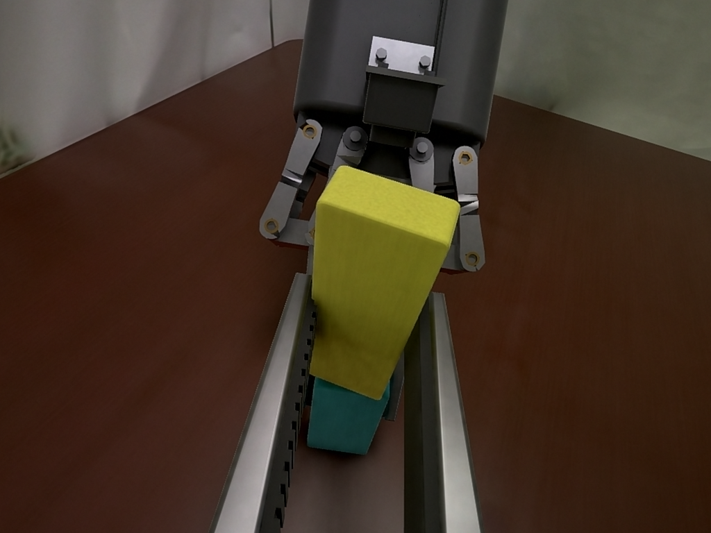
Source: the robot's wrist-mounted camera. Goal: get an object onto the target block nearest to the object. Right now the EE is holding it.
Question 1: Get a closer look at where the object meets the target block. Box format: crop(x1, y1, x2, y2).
crop(170, 70, 550, 450)
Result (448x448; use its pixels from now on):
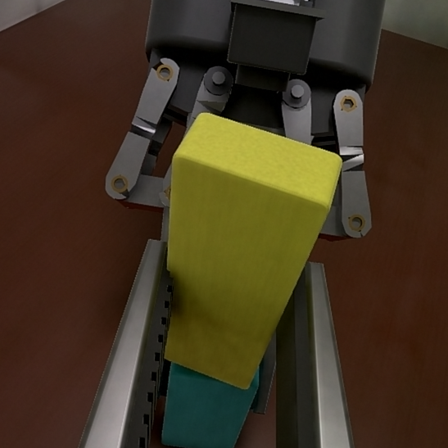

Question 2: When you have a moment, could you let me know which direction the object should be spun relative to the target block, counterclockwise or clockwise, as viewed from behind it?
Counterclockwise

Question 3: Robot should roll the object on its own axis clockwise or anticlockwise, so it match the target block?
anticlockwise

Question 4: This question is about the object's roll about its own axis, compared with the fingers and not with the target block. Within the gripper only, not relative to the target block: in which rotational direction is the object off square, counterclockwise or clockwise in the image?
Clockwise

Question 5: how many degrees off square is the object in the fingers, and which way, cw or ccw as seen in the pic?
14.2° cw

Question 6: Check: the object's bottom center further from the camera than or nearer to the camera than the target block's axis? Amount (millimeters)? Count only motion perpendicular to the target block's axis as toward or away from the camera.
0 mm

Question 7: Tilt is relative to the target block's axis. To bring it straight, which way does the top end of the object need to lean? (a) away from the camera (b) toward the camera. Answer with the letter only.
a
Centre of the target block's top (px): [216, 359]
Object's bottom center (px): [211, 356]
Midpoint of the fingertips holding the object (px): [230, 282]
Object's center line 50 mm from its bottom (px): [231, 271]
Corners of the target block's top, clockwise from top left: [176, 333], [259, 345], [258, 386], [169, 373]
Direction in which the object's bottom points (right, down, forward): [-0.11, 0.60, 0.79]
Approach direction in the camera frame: [-0.13, 0.68, 0.72]
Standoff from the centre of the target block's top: 2 mm
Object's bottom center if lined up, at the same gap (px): [217, 356]
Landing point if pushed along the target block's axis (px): [210, 359]
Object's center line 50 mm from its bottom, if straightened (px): [234, 254]
